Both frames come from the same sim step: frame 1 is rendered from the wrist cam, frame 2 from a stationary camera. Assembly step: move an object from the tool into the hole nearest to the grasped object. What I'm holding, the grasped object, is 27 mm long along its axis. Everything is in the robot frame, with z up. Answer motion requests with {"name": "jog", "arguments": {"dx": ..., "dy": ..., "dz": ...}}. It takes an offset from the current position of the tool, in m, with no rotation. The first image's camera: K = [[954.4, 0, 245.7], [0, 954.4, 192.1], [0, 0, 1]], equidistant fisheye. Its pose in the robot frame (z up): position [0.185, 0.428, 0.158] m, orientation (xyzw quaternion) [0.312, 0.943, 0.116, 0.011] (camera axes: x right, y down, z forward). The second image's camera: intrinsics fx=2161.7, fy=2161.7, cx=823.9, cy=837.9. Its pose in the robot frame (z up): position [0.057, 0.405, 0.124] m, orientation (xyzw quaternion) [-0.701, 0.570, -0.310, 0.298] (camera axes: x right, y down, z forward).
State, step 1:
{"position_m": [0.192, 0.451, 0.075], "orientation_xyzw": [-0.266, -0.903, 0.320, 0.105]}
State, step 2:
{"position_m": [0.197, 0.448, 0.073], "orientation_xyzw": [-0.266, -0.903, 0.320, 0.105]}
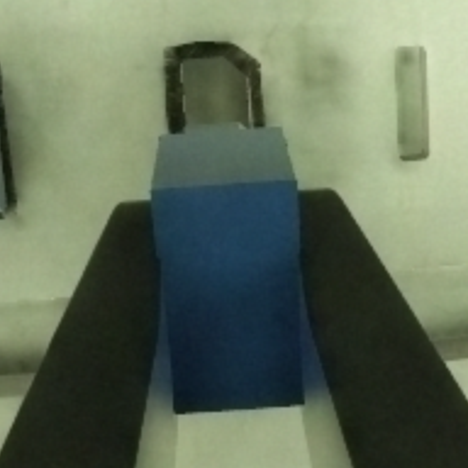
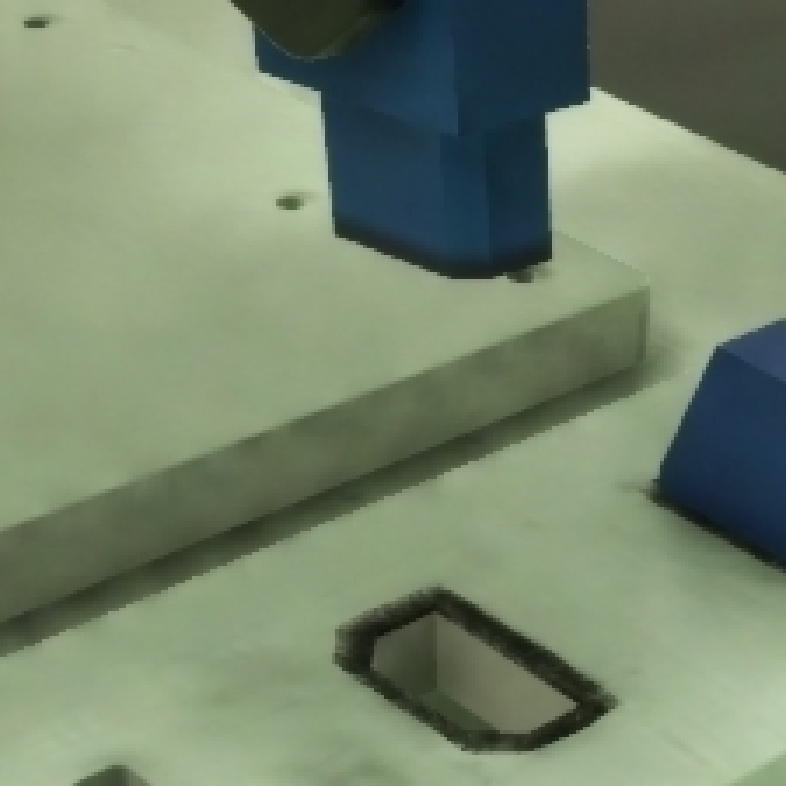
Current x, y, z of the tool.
[0.197, 0.448, 0.073]

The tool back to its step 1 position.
{"name": "jog", "arguments": {"dx": -0.005, "dy": 0.003, "dz": 0.002}}

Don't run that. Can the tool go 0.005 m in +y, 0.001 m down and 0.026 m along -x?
{"name": "jog", "arguments": {"dx": -0.026, "dy": 0.005, "dz": -0.001}}
